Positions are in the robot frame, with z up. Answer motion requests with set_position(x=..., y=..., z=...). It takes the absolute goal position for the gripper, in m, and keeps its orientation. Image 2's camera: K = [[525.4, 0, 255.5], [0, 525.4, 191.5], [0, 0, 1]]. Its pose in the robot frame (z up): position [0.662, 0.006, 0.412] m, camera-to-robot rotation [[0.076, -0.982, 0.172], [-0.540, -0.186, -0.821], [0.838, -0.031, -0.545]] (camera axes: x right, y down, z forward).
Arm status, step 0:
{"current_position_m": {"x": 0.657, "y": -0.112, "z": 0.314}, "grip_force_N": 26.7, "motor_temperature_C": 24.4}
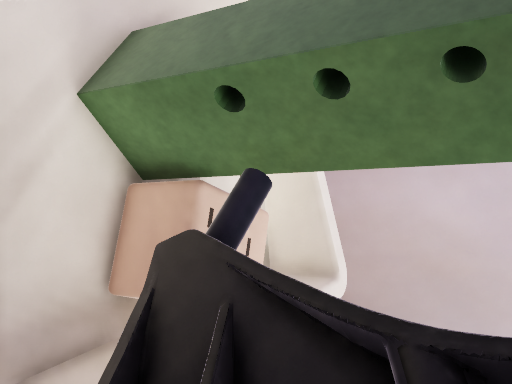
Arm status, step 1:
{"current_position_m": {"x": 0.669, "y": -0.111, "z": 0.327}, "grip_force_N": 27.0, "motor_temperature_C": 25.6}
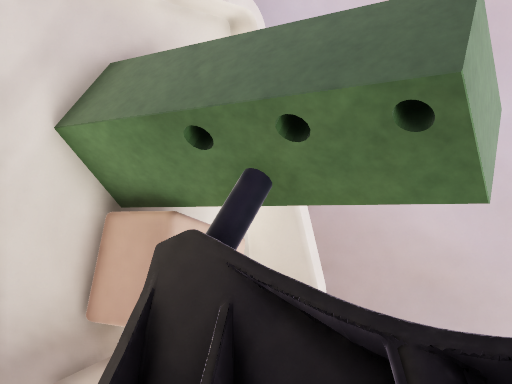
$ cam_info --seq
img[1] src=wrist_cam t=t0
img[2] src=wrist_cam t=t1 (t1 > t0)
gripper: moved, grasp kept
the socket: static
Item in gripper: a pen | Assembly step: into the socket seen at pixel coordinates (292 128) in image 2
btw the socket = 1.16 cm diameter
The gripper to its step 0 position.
set_position(x=0.657, y=-0.112, z=0.314)

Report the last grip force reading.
27.0 N

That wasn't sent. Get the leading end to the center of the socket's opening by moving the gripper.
set_position(x=0.686, y=-0.116, z=0.335)
